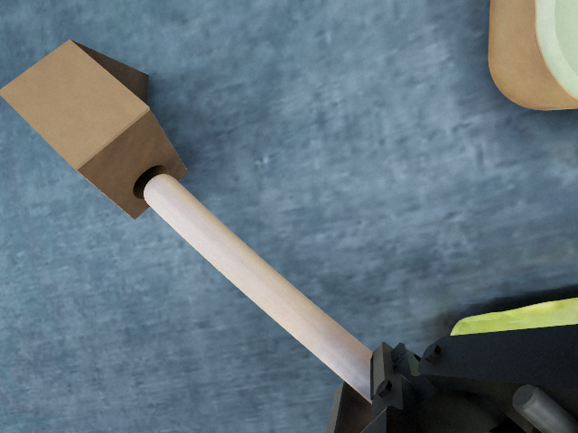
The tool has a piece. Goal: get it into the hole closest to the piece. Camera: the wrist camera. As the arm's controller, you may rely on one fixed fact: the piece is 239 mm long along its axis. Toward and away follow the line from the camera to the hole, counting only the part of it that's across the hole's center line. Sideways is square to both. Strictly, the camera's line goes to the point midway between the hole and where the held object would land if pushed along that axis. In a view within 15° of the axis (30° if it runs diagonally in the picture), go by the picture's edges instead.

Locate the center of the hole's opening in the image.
[151, 182]
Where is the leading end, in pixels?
[153, 183]
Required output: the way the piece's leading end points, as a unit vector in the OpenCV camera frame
[-0.75, -0.65, 0.12]
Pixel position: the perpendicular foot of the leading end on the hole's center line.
[153, 184]
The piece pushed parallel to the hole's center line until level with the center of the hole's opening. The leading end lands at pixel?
[151, 181]
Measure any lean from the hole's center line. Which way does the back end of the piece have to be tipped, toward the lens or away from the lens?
Toward the lens
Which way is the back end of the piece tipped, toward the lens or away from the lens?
Away from the lens
